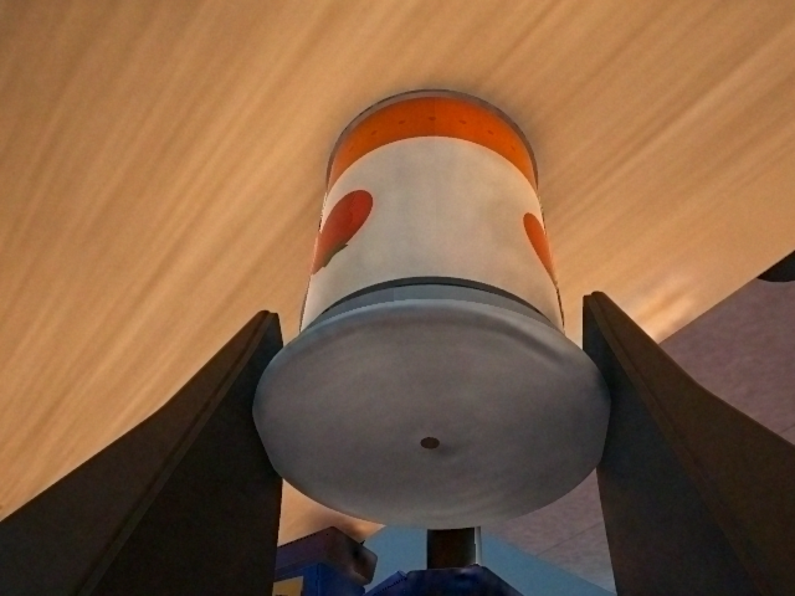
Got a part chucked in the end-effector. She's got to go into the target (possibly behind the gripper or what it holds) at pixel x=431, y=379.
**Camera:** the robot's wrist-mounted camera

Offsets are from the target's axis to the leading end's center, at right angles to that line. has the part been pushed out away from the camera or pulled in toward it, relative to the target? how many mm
pulled in toward the camera, 12.4 mm
